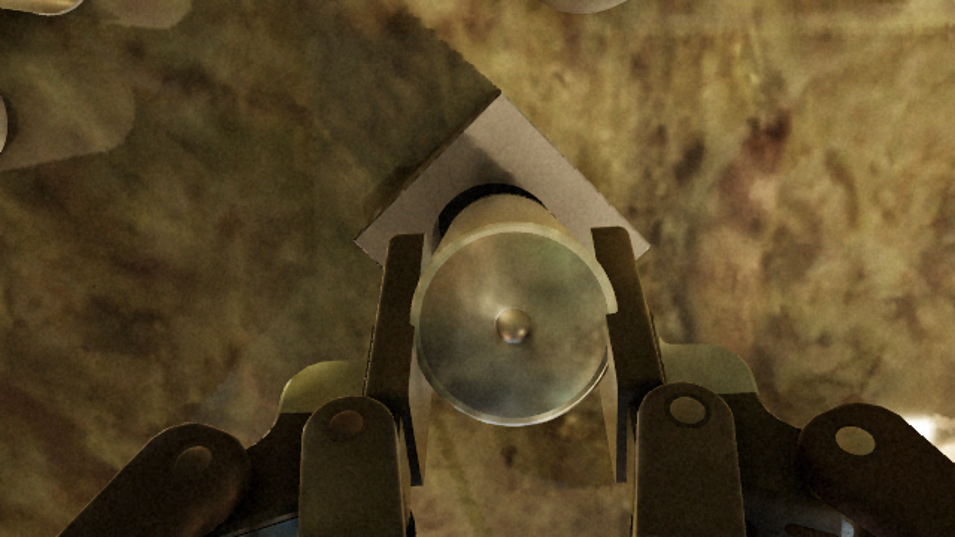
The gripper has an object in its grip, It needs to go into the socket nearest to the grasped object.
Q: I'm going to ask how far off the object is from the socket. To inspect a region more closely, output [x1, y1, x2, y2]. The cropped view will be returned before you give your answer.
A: [370, 50, 760, 440]
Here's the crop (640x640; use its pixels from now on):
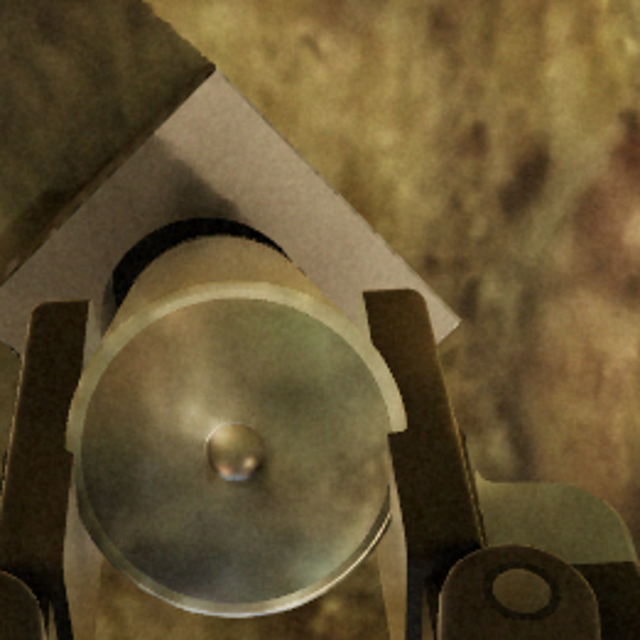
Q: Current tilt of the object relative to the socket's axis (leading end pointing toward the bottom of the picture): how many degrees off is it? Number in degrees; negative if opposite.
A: 5
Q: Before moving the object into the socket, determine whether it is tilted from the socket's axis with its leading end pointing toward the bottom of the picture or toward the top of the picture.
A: Down
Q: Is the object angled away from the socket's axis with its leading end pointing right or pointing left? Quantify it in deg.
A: Right, 1°
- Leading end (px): (221, 339)
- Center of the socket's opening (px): (205, 322)
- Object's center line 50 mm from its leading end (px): (227, 395)
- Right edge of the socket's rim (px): (311, 323)
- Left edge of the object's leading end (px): (115, 339)
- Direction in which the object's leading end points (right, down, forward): [0.02, -0.14, 0.99]
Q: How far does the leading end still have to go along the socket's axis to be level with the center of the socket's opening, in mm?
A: Unclear when looking along the axis: about 0 to 17 mm. A look from the side would settle it.
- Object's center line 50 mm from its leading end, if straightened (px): (234, 437)
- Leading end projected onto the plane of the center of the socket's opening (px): (219, 324)
